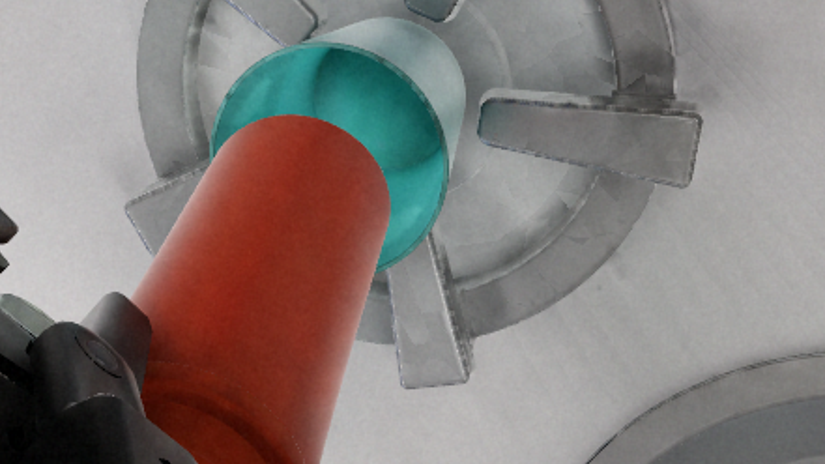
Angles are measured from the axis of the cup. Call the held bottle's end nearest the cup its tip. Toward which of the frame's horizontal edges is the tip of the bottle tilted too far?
Toward the top edge

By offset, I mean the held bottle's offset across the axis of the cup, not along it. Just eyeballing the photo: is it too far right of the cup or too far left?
It's too far left.

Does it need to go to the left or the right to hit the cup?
right

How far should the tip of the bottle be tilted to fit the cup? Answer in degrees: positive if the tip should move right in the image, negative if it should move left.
+3°

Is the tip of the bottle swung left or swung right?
It's swung left.

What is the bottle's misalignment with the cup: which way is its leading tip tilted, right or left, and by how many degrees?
Left, 3 degrees

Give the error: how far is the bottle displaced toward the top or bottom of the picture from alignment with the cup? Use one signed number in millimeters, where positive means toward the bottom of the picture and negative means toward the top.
+3.3 mm

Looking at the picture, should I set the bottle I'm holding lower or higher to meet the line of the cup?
higher

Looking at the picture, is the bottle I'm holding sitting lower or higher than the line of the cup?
lower
